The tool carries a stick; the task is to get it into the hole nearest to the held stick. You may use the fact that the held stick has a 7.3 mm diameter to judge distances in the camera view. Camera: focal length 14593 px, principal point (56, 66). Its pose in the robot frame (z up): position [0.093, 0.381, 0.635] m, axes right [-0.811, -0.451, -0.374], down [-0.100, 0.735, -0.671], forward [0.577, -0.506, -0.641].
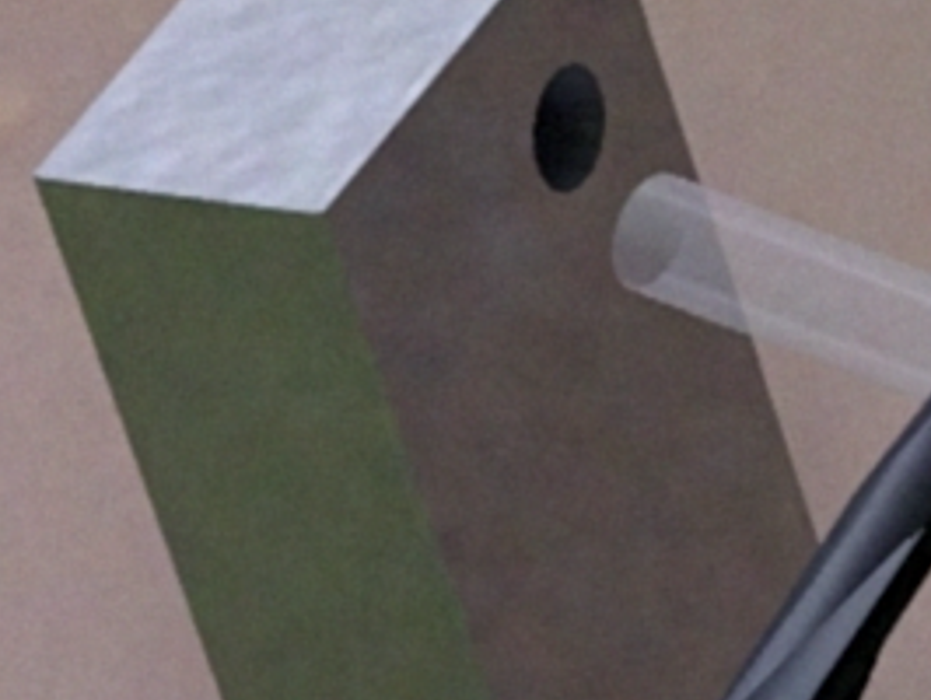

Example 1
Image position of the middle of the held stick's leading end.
(649, 231)
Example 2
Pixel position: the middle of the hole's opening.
(569, 128)
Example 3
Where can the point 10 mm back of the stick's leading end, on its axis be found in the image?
(778, 280)
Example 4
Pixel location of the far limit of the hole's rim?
(605, 132)
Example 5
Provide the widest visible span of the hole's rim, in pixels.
132
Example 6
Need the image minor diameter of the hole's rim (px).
72
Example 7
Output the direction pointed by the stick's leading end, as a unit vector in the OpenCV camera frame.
[-0.75, -0.29, 0.59]
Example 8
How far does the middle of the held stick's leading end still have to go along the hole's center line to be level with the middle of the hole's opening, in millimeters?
8.1 mm
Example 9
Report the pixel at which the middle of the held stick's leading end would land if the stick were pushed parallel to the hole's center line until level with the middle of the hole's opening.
(539, 217)
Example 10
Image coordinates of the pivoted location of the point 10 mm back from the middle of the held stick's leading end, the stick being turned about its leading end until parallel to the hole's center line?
(788, 248)
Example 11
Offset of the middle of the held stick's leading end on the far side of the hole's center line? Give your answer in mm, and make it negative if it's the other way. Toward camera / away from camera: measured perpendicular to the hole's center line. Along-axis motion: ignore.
-2.0
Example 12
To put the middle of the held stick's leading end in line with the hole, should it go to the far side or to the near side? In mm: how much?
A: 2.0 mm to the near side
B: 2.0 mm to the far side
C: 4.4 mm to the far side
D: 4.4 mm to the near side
B
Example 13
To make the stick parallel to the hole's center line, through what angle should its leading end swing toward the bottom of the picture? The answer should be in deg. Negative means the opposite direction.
11
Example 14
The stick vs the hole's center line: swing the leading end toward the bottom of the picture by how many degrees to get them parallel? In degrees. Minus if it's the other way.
11
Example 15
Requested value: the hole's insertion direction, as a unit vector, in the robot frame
[1.00, 0.00, 0.00]
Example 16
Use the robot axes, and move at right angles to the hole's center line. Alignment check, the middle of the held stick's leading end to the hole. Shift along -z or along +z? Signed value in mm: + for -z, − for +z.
-1.9
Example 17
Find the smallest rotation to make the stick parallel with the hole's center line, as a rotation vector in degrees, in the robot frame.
[0, 6, 10]
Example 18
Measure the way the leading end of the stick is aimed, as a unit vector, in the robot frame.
[0.98, -0.17, 0.10]
